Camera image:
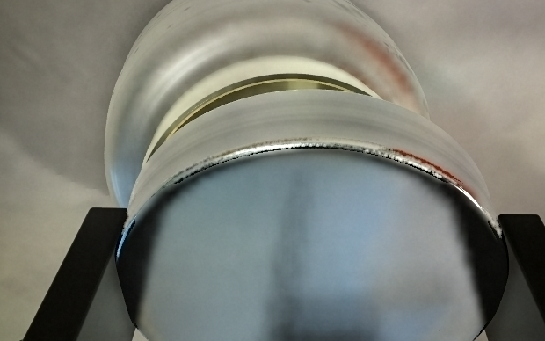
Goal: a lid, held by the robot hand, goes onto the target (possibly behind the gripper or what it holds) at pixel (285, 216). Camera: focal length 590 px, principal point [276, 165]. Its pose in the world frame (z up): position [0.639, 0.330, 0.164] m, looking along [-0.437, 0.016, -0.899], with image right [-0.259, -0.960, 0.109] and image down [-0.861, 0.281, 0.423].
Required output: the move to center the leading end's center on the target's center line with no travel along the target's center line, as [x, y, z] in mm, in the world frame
[-1.8, 2.9, 0.0]

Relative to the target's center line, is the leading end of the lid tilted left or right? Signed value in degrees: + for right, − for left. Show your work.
Leading end at [307, 239]
10 mm back along its center line: [308, 283]
If it were straight, that would be at [317, 272]
The difference has a component of 11.1 px left
At about 6.05 px/mm, that's 11.1 / 6.05 = 1.8 mm
Its rear end leans asin(1.8 / 10) = 10° that way, so its leading end points right
Answer: 10

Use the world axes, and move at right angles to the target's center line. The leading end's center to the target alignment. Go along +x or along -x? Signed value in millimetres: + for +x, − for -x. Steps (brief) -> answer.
Move right ≈ -2.9 mm, along [-0.02, -1.00, 0.00]
Move farther from the camera ≈ 1.9 mm, along [-1.00, 0.02, 0.00]
x: -2.9 × -0.02 + 1.9 × -1.0 = -1.8 mm
Answer: -1.8

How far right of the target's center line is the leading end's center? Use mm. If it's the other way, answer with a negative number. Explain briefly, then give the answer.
Leading end at [307, 239], target at [285, 216]
Gap along the axis ≈ 12.7 mm
Pushed straight on, it lands at [297, 205]
Its miss has a component of 14.3 px right
Scale that way ≈ 5.01 px/mm
Offset = 14.3 / 5.01 = 2.9 mm
Answer: 2.9

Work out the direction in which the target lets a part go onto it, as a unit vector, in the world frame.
[0.00, 0.00, -1.00]

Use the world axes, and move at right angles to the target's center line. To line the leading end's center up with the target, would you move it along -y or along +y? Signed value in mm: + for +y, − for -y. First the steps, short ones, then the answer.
Move right ≈ -2.9 mm, along [-0.02, -1.00, 0.00]
Move farther from the camera ≈ 1.9 mm, along [-1.00, 0.02, 0.00]
y: -2.9 × -1.0 + 1.9 × 0.02 = 2.9 mm
Answer: 2.9

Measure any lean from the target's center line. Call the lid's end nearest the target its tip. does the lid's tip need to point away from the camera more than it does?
yes

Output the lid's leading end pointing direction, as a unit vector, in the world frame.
[0.20, -0.19, -0.96]

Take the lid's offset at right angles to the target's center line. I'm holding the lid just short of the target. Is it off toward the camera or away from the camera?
It's off toward the camera.

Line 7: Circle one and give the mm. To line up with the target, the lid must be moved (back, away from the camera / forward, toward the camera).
Back, away from the camera, 1.9 mm
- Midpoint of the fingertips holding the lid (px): [308, 249]
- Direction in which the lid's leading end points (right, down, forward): [0.02, -0.63, 0.78]
